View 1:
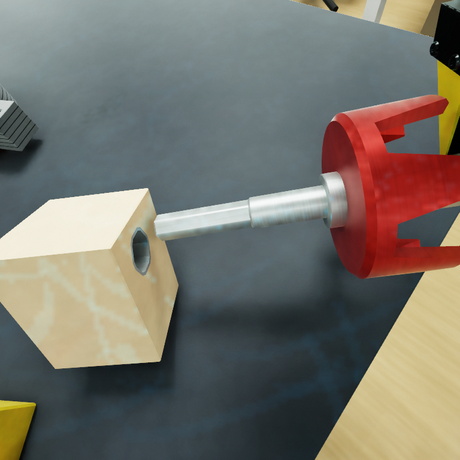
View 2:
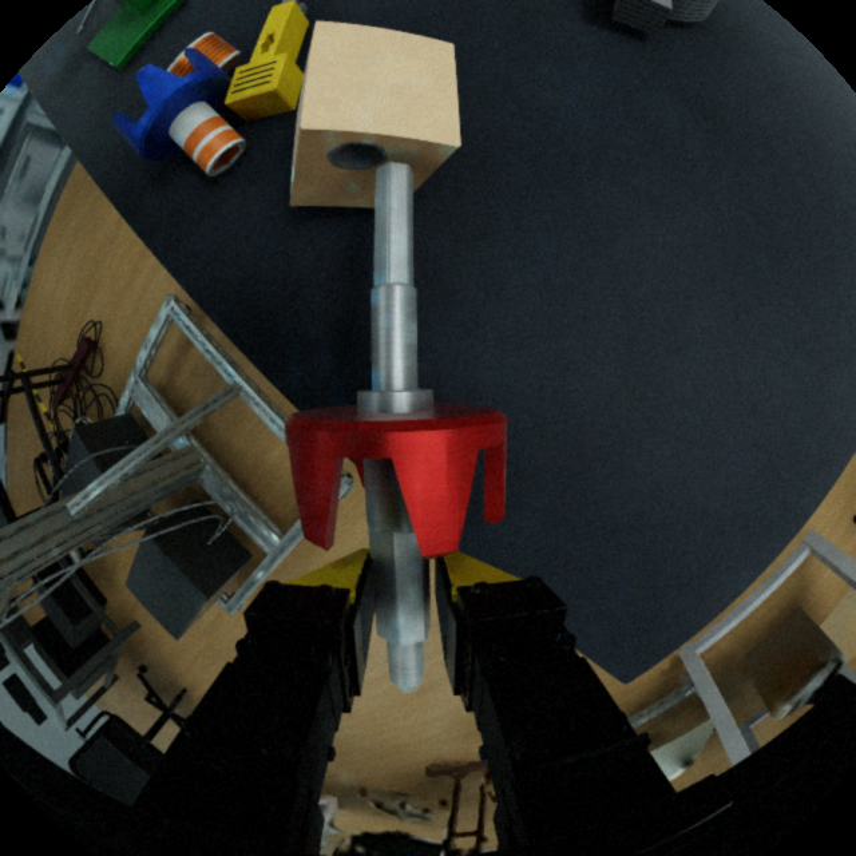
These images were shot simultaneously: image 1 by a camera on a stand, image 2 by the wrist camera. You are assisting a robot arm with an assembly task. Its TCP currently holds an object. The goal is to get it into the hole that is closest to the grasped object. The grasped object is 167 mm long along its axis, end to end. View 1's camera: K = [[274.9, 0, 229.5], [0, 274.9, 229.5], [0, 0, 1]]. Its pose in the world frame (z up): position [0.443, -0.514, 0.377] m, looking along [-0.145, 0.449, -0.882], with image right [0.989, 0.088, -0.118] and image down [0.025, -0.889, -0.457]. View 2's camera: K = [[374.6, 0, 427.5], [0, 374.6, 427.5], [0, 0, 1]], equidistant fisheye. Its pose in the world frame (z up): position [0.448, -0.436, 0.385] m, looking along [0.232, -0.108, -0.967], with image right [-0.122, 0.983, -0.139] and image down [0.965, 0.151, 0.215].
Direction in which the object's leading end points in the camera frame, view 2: [-0.01, -0.99, -0.13]
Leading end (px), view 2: [394, 169]
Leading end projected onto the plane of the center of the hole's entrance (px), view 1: [146, 229]
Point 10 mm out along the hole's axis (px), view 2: [356, 185]
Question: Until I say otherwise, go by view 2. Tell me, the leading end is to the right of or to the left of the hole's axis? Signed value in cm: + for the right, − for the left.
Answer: 1.1
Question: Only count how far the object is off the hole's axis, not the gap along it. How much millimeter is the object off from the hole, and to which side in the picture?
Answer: 11 mm to the right
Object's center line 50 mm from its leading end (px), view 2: [394, 334]
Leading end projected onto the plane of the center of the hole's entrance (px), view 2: [394, 155]
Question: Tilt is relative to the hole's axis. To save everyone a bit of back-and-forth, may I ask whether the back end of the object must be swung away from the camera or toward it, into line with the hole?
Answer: Away
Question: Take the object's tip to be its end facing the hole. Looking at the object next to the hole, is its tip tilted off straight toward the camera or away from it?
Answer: Its tip is tilted off away from the camera.
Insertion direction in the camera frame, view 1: [-0.99, 0.11, 0.08]
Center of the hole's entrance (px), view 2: [357, 156]
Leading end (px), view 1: [158, 228]
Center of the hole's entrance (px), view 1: [141, 251]
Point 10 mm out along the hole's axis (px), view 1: [167, 248]
